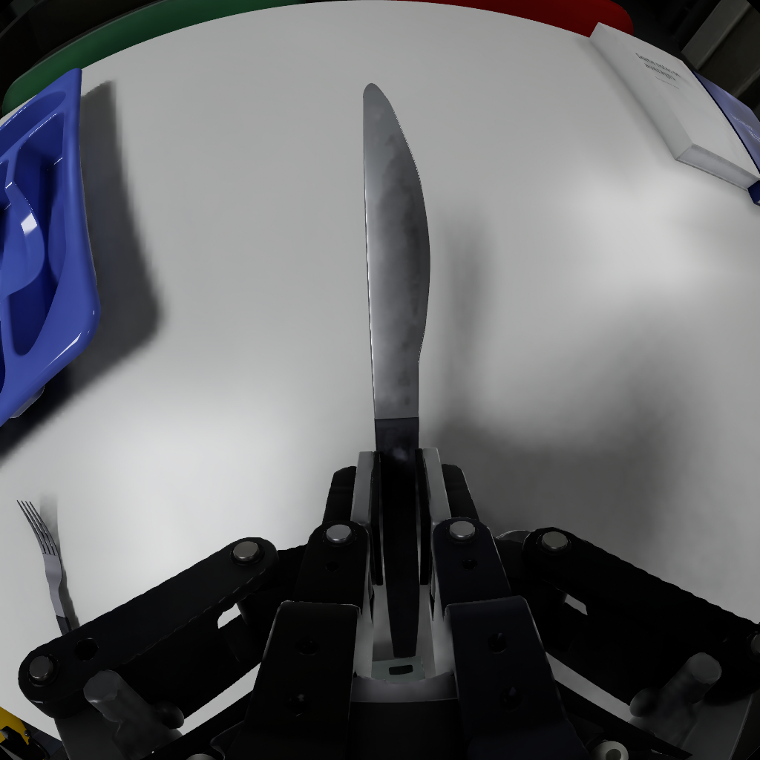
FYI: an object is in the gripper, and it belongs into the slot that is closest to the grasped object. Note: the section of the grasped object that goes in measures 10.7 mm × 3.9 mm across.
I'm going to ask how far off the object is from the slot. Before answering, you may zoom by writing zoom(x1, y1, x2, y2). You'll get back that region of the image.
zoom(340, 590, 470, 720)
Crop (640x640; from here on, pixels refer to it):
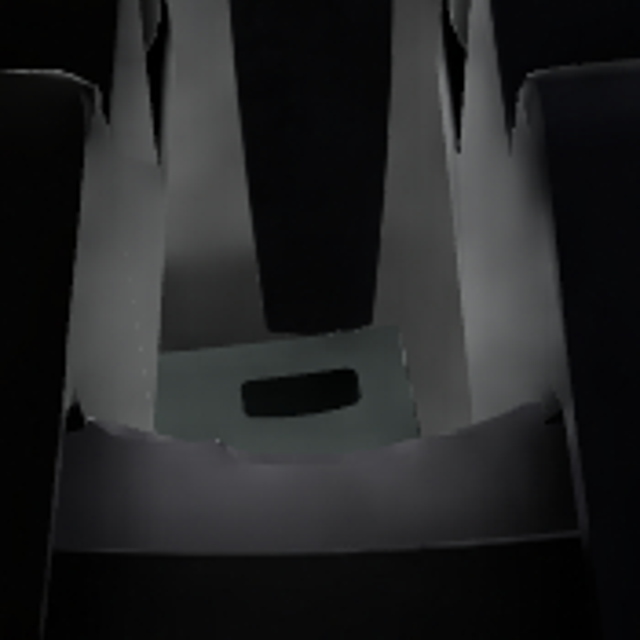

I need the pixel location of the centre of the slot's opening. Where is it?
(301, 395)

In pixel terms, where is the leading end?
(319, 325)

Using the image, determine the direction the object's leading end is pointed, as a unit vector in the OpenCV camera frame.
[0.05, 0.98, 0.18]

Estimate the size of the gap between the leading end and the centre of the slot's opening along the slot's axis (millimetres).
25.5

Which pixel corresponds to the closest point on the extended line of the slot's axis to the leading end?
(296, 289)

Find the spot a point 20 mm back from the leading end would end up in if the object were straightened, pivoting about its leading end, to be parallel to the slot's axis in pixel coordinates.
(316, 225)

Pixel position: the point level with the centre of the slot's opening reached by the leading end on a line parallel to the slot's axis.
(321, 427)

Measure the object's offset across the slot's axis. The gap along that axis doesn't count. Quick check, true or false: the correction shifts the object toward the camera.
False

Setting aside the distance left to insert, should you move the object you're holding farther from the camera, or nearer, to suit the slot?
Farther

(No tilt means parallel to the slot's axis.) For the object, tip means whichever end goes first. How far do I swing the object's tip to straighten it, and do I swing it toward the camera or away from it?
9°, away from the camera

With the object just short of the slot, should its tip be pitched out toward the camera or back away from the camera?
Back away from the camera

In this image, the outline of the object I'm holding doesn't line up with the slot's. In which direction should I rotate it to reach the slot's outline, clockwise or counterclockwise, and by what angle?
Counterclockwise, 5°.
